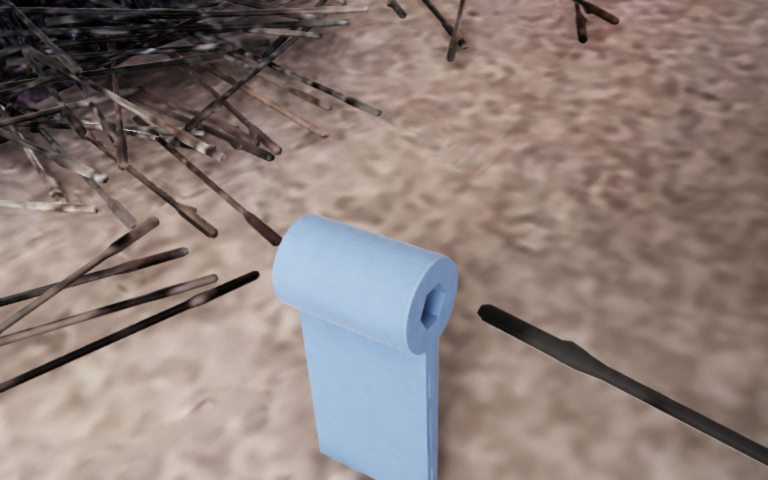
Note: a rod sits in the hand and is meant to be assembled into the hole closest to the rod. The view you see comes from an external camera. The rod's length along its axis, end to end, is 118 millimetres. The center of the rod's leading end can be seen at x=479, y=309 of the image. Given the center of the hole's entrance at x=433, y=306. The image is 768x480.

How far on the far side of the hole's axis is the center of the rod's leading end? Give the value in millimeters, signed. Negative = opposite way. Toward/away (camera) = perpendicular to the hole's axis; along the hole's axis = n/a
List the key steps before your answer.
Leading end at x=479, y=309, hole at x=433, y=306
Gap along the axis ≈ 10.3 mm
Pushed straight in, it lands at x=432, y=292
Its miss has a component of 5.3 px towards the camera
Scale that way ≈ 2.07 px/mm
Offset = 5.3 / 2.07 = 2.6 mm
=> -2.6

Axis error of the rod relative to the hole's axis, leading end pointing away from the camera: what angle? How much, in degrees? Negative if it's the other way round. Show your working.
If it were straight, the rod would be seen about 70° from end-on
It's seen about 79° from end-on
Its back end leans 79 - 70 = 9° away from the camera, so its leading end points towards the camera
=> -9

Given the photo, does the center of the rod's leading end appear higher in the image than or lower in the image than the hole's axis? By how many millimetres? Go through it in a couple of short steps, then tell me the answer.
Leading end at x=479, y=309, hole at x=433, y=306
Gap along the axis ≈ 10.3 mm
Pushed straight in, it lands at x=432, y=292
Its miss has a component of 12.8 px up in the image
Scale that way ≈ 5.12 px/mm
Offset = 12.8 / 5.12 = 2.5 mm
=> Higher, 2.5 mm

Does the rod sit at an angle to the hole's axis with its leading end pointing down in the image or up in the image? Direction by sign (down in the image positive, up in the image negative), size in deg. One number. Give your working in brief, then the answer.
Leading end at x=479, y=309
50 mm back along its center line: x=742, y=445
If it were straight, that would be at x=761, y=407
The difference has a component of 42.5 px down in the image
At about 6.15 px/mm, that's 42.5 / 6.15 = 6.9 mm
Its back end leans asin(6.9 / 50) = 8° that way, so its leading end points up in the image
=> -8
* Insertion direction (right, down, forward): [-0.84, -0.27, 0.48]
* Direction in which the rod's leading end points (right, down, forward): [-0.84, -0.43, 0.33]
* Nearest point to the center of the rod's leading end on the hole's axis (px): x=480, y=323
